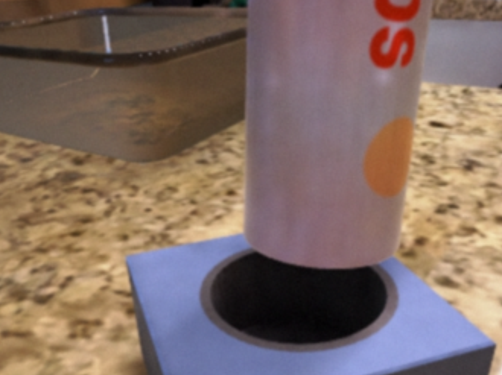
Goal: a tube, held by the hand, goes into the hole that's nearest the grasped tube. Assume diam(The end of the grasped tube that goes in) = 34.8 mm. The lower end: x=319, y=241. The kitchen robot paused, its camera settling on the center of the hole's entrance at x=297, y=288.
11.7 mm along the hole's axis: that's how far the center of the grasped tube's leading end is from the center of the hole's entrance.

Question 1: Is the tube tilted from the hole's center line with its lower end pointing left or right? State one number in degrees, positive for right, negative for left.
-3
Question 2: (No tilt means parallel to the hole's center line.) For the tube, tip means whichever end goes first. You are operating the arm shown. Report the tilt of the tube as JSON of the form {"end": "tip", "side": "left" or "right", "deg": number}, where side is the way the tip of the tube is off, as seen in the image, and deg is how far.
{"end": "tip", "side": "left", "deg": 3}
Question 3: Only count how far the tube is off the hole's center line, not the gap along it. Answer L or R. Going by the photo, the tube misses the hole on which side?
R
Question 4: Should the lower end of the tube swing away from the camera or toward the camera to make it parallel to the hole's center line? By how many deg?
9 deg away
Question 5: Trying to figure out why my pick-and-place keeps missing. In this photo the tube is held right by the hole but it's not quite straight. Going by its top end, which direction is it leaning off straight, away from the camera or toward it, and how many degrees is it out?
Away from the camera, 9°
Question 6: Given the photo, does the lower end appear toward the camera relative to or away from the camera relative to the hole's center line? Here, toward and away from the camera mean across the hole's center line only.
Away
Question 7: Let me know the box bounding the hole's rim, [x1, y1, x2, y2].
[210, 246, 387, 344]
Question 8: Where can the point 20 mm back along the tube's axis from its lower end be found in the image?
x=327, y=152
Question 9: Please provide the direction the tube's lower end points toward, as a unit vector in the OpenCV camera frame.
[-0.02, 0.92, 0.38]
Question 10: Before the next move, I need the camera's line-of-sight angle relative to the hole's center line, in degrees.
56
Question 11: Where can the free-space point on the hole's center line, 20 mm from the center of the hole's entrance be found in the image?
x=298, y=211
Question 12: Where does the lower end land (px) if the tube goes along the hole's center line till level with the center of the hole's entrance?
x=317, y=284
